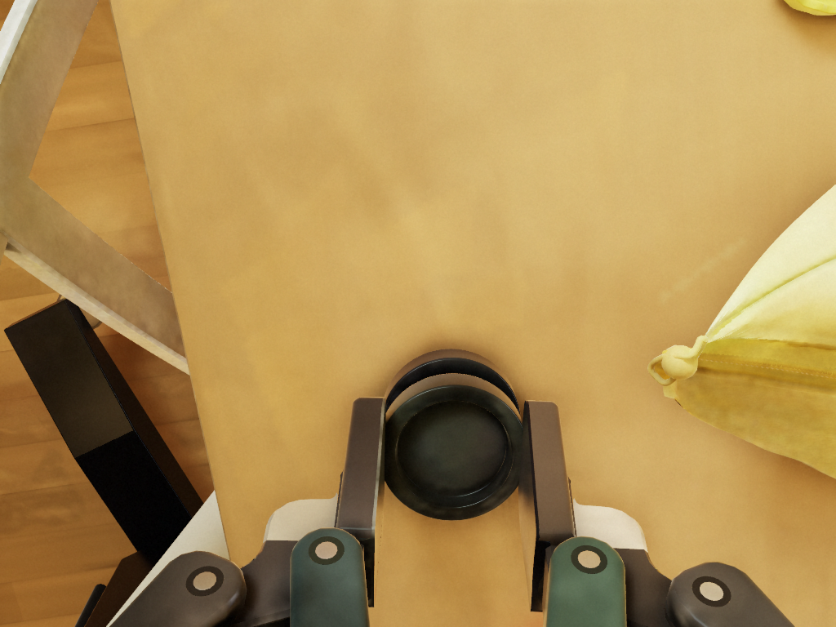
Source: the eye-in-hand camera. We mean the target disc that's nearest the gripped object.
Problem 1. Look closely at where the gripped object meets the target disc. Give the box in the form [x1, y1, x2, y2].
[290, 310, 580, 600]
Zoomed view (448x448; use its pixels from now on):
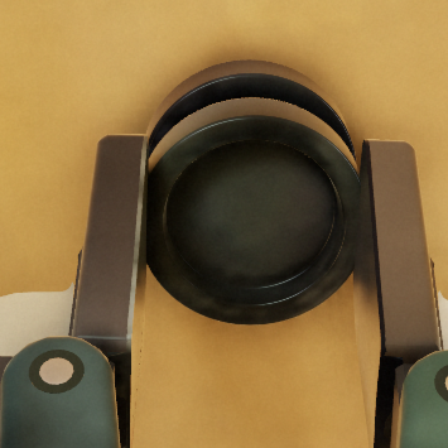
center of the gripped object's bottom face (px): [250, 200]
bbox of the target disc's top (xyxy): [141, 75, 356, 275]
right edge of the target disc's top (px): [357, 160]
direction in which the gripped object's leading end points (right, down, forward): [-0.01, -0.30, 0.95]
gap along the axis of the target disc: 6 mm

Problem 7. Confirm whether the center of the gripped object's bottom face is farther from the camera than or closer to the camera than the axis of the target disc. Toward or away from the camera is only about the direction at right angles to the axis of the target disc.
farther

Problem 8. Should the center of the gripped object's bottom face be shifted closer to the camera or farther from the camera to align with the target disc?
closer

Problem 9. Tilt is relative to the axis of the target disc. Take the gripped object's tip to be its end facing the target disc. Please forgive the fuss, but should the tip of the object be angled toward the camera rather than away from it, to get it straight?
No

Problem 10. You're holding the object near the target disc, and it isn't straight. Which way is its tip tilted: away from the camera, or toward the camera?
toward

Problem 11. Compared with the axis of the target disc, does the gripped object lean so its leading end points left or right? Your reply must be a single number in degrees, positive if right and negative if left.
1
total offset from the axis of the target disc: 1 mm
